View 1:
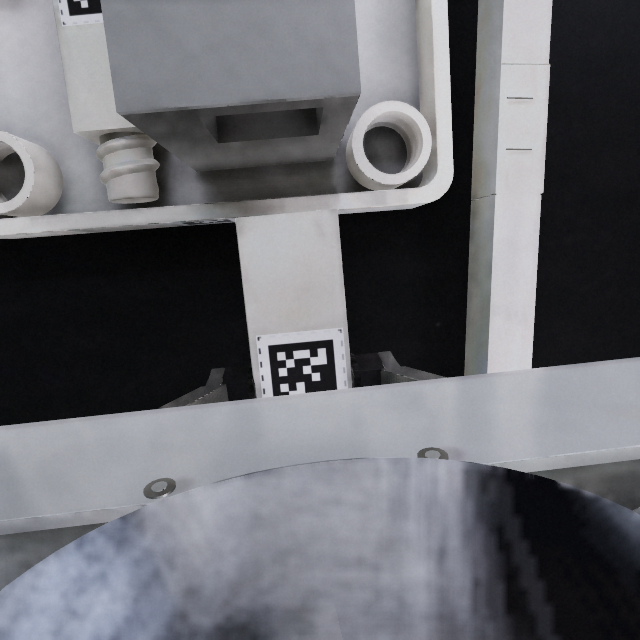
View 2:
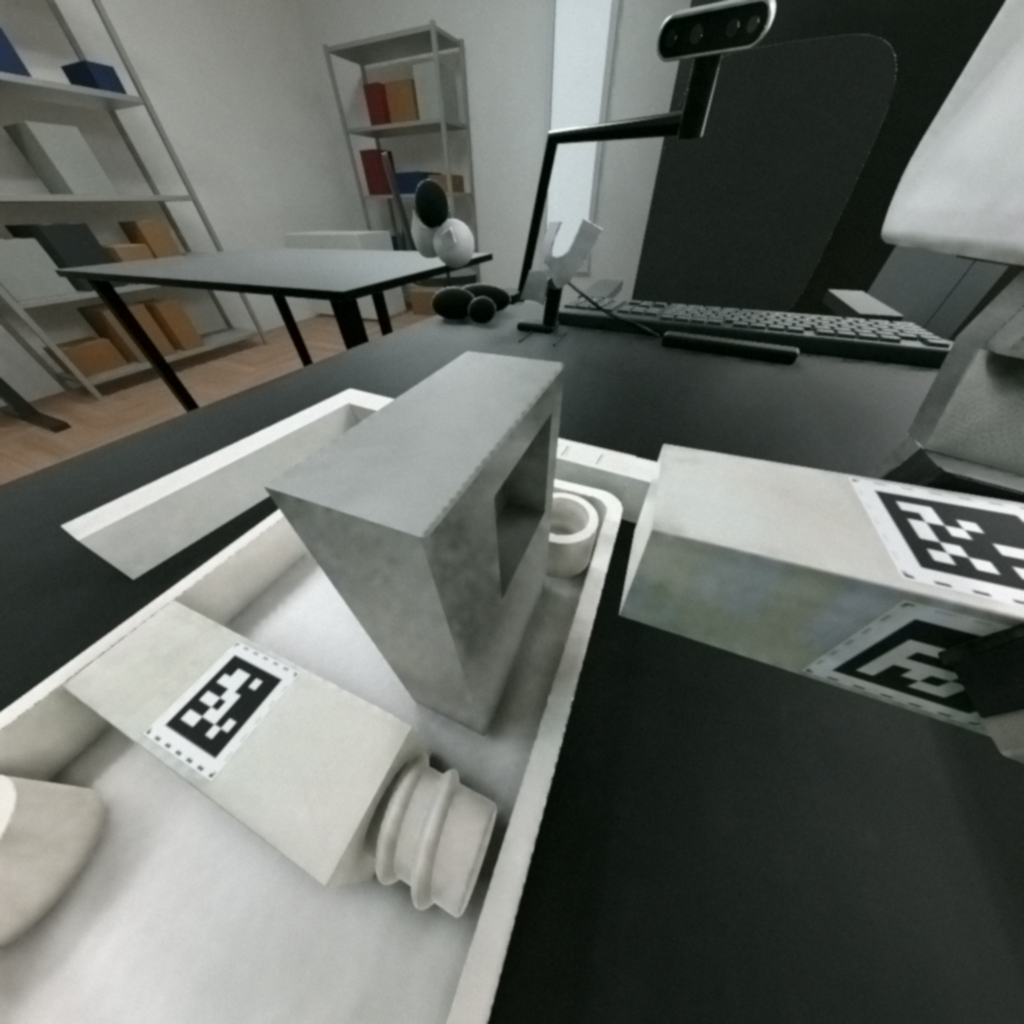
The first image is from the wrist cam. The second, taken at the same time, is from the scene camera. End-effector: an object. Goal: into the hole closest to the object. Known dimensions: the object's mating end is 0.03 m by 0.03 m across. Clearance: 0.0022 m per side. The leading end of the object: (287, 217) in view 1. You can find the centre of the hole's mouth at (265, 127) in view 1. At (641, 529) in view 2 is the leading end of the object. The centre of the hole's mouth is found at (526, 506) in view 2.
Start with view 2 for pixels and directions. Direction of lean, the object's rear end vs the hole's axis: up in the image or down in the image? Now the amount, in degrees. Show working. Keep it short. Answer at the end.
Leading end at (641, 529)
50 mm back along its center line: (913, 596)
If it were straight, that would be at (910, 599)
The difference has a component of 3.1 px up in the image
At about 5.21 px/mm, that's 3.1 / 5.21 = 0.6 mm
Its rear end leans asin(0.6 / 50) = 1° that way, so its leading end points down in the image
So: Up, 1°
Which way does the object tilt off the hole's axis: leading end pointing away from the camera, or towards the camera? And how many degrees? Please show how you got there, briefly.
If it were straight, the object would be seen about 95° from end-on
It's seen about 94° from end-on
Its rear end leans 95 - 94 = 1° towards the camera, so its leading end points away from the camera
So: Away, 1°
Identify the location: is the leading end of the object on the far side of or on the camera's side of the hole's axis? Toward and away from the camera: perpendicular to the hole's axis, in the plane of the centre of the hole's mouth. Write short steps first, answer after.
View 2: leading end at (641, 529), hole at (526, 506)
View 1: leading end at (287, 217), hole at (265, 127)
Let g be the gap along the axis, d the offset away from view 2's camera, and s the offset downward in view 2
s ≈ -1.5 mm
In view 2 it looks 27.7 mm out along the axis: 0.97 g + 0.25 d = 27.7
In view 1 it looks 4.2 mm across the axis (right is positive): 0.75 d - 0.66 s = 4.2
Solving: g = 27.5 mm, d = 4.3 mm
So: Far side
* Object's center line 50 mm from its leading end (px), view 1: (302, 369)
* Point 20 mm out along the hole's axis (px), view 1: (272, 193)
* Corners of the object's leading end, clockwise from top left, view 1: (234, 217), (337, 208), (331, 216), (245, 224)
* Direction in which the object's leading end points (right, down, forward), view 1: [-0.09, -0.99, -0.13]
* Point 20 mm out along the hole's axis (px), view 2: (607, 527)
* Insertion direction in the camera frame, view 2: [-0.92, -0.25, 0.29]
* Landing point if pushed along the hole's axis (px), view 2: (532, 501)
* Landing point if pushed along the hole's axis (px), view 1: (278, 127)
